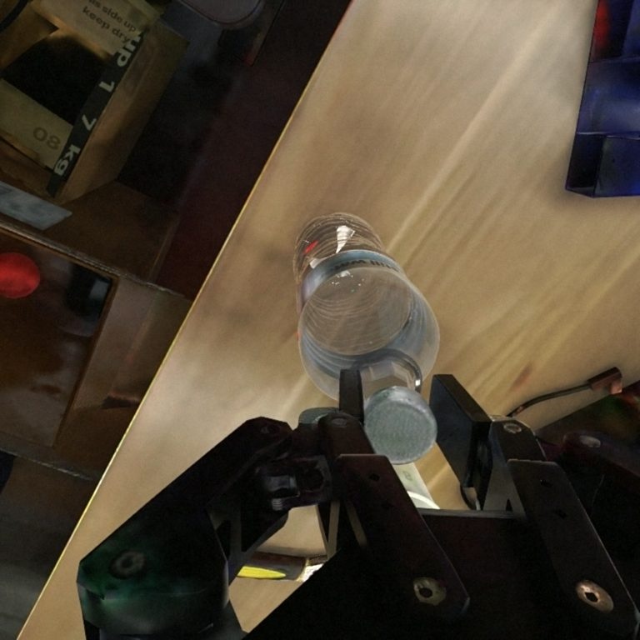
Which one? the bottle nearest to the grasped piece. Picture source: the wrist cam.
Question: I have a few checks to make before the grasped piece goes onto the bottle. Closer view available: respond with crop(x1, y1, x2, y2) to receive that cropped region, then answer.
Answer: crop(320, 330, 470, 480)
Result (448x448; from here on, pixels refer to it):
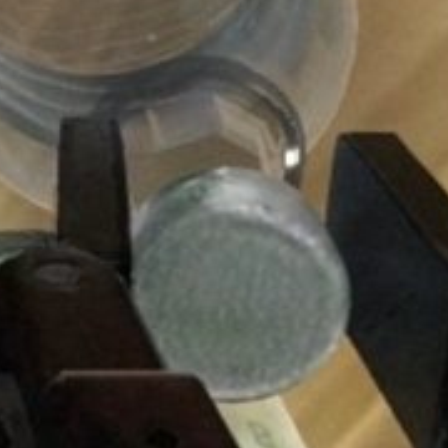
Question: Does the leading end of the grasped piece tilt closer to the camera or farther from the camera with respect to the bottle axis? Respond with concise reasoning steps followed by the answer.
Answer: Leading end at (224, 263)
10 mm back along its center line: (239, 312)
If it were straight, that would be at (242, 317)
The difference has a component of 5.3 px closer to the camera
At about 6.96 px/mm, that's 5.3 / 6.96 = 0.8 mm
Its rear end leans asin(0.8 / 10) = 5° that way, so its leading end points farther from the camera
Answer: Farther
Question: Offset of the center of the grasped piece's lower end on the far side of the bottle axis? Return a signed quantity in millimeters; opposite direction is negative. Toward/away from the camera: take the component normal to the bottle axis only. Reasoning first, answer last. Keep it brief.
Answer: Leading end at (224, 263), bottle at (204, 201)
Gap along the axis ≈ 4.0 mm
Pushed straight on, it lands at (217, 243)
Its miss has a component of 44.0 px farther from the camera
Scale that way ≈ 6.72 px/mm
Offset = 44.0 / 6.72 = 6.5 mm
Answer: 6.5
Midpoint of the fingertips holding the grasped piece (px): (221, 196)
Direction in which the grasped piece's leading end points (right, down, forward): [-0.02, -0.36, 0.93]
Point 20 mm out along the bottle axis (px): (239, 307)
